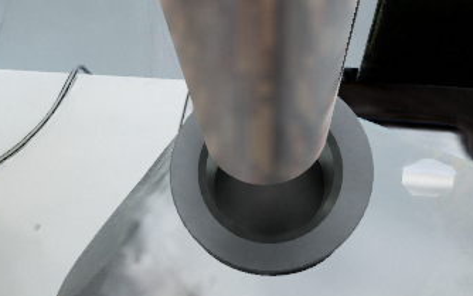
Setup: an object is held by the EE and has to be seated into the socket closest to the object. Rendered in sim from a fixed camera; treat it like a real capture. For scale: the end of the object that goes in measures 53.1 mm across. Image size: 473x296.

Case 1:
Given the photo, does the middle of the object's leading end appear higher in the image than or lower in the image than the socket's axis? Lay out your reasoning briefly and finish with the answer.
Leading end at (264, 127), socket at (269, 170)
Gap along the axis ≈ 7.0 mm
Pushed straight in, it lands at (264, 131)
Its miss has a component of 39.1 px toward the top of the picture
Scale that way ≈ 2.24 px/mm
Offset = 39.1 / 2.24 = 17.5 mm
=> Higher
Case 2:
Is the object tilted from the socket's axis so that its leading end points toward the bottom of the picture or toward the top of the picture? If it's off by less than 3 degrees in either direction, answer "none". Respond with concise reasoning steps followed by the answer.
Leading end at (264, 127)
50 mm back along its center line: (262, 57)
If it were straight, that would be at (264, 80)
The difference has a component of 24.0 px toward the top of the picture
At about 2.97 px/mm, that's 24.0 / 2.97 = 8.1 mm
Its tail end leans asin(8.1 / 50) = 9° that way, so its leading end points toward the bottom of the picture
=> Down
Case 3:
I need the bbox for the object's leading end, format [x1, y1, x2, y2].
[204, 71, 327, 185]
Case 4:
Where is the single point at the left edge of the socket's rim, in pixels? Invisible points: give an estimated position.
(205, 172)
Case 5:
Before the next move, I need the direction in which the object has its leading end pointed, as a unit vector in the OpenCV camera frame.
[0.13, 0.25, 0.96]
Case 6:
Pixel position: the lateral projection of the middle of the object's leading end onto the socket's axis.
(269, 167)
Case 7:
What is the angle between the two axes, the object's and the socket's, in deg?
9
